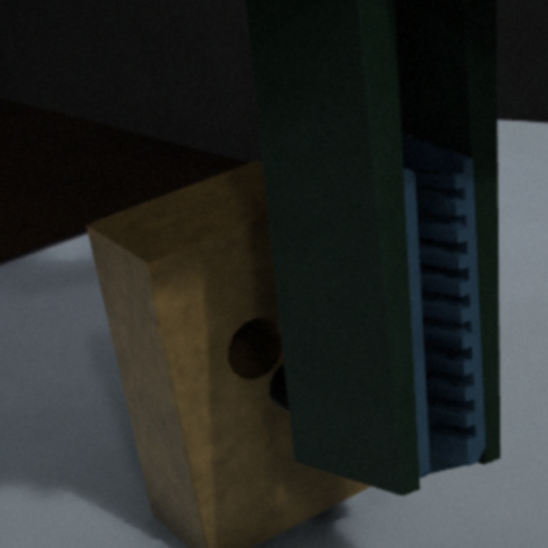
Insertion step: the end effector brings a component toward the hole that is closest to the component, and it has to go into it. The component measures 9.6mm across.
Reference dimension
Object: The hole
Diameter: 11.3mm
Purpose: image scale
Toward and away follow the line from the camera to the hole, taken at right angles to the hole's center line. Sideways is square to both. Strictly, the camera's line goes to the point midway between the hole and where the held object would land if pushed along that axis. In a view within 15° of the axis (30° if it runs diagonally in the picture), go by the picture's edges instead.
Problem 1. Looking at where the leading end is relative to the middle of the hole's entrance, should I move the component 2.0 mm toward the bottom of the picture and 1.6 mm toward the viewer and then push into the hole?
No. That move goes the wrong way. Tilt the component's back end 5° toward the bottom of the picture and 7° toward the viewer, pivoting on its leading end. Shift the component 2.0 mm toward the top of the picture and 1.6 mm toward the viewer. Then slide it straight in.
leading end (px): (288, 383)
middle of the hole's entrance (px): (256, 348)
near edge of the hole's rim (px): (234, 334)
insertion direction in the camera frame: [-0.52, -0.25, 0.82]
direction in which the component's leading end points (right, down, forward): [-0.64, -0.23, 0.73]
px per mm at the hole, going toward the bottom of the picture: 5.8
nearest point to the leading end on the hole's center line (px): (288, 369)
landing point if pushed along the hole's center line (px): (255, 362)
